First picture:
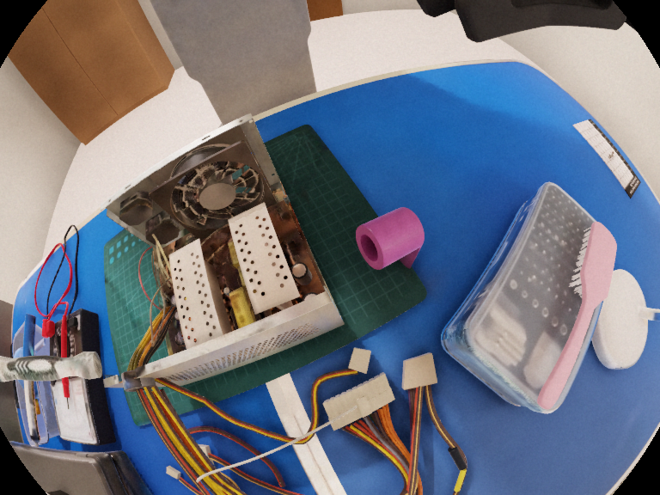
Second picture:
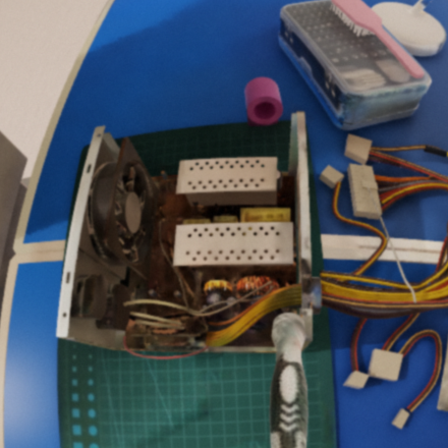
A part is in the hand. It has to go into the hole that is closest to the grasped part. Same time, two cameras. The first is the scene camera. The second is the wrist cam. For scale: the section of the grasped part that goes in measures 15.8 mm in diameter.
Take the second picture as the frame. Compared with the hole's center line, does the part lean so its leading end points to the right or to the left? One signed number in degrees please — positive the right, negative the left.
+5
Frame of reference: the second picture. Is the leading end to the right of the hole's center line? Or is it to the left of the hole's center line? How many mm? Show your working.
Leading end at (288, 323), hole at (264, 110)
Gap along the axis ≈ 172.2 mm
Pushed straight in, it lands at (259, 109)
Its miss has a component of 5.3 px to the left
Scale that way ≈ 1.34 px/mm
Offset = 5.3 / 1.34 = 4.0 mm
Final answer: 4.0 mm left
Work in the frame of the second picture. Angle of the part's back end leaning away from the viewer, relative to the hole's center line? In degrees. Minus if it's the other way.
-24
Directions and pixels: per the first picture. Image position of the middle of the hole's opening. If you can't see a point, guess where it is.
(368, 248)
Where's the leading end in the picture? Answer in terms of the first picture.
(98, 364)
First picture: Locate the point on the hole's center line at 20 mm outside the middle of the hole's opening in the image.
(338, 263)
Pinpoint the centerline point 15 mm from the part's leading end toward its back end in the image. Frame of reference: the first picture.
(77, 366)
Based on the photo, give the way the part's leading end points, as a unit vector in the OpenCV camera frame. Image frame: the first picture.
[0.81, -0.08, 0.58]
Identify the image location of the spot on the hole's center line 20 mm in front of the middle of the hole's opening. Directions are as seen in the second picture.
(267, 125)
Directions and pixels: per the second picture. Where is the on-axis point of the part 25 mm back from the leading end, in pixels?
(288, 364)
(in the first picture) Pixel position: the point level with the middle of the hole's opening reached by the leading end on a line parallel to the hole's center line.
(365, 240)
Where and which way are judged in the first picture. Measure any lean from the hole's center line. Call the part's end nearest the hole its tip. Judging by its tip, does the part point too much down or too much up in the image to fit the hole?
down
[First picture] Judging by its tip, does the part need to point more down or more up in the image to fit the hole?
up
